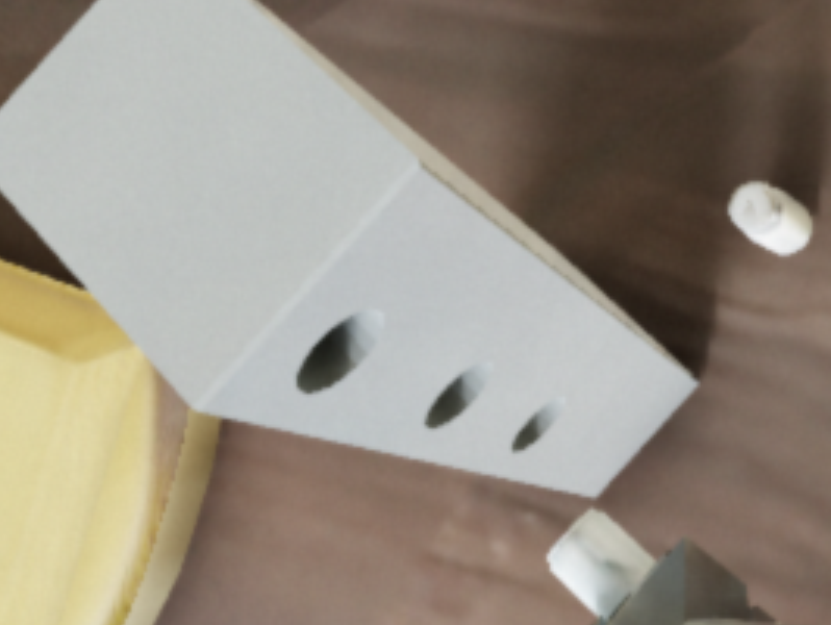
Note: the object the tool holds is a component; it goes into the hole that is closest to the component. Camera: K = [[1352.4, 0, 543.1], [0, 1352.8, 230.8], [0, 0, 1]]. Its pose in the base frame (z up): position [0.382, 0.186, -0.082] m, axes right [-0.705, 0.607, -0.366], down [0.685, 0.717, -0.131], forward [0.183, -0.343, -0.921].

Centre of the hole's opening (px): [459, 395]
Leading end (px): [570, 534]
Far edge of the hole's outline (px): [469, 405]
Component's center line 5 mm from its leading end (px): [611, 574]
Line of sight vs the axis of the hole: 71.0 deg
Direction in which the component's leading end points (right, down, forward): [-0.72, -0.64, 0.27]
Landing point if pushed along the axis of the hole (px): [422, 383]
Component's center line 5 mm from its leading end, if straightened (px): [610, 575]
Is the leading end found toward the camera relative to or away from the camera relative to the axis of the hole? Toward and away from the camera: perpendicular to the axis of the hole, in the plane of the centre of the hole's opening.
Toward
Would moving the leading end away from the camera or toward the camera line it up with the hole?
Away
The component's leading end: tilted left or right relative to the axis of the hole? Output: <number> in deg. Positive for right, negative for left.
-1.6
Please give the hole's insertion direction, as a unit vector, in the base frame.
[0.12, -0.99, 0.00]
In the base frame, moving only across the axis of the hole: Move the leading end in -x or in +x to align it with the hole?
+x
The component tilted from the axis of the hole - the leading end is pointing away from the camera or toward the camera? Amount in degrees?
5.3 deg toward
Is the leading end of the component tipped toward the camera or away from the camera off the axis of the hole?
Toward
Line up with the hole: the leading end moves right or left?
Right
